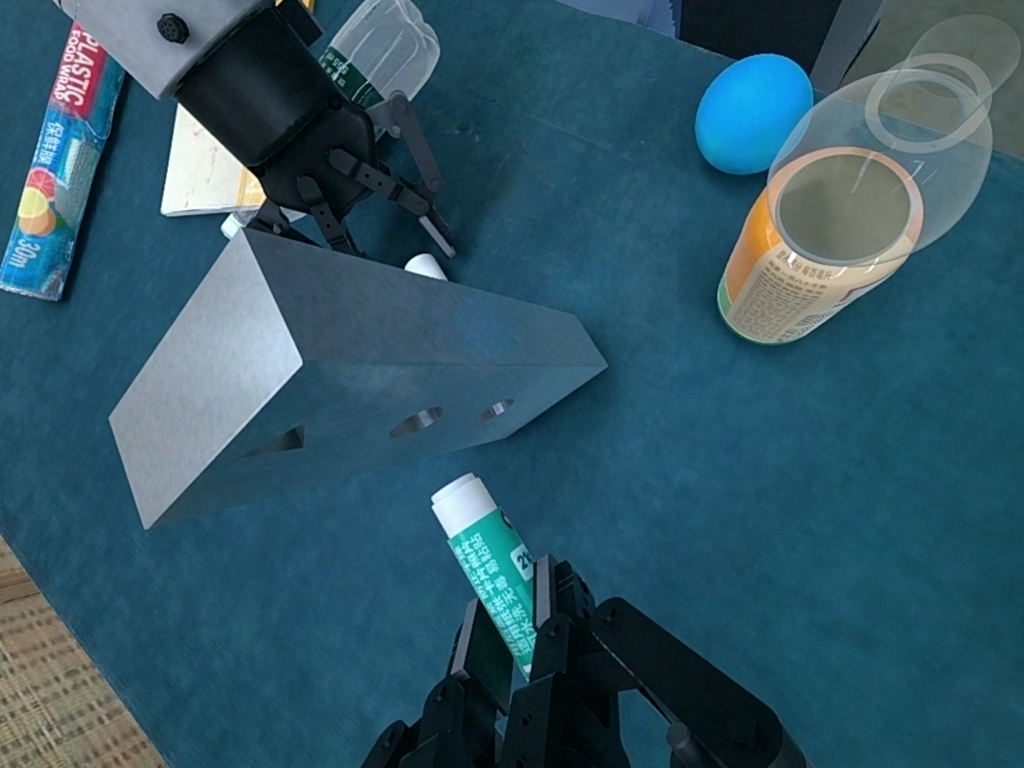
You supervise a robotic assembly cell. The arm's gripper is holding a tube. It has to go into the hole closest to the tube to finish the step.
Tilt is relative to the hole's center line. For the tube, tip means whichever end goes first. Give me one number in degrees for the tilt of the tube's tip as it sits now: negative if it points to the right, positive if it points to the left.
+3°

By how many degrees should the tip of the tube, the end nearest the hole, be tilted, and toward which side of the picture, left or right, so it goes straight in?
3° to the right

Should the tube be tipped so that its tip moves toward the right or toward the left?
Its tip should move toward the right.

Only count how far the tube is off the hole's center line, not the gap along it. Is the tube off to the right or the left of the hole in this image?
The right

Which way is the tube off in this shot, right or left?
It's off to the right.
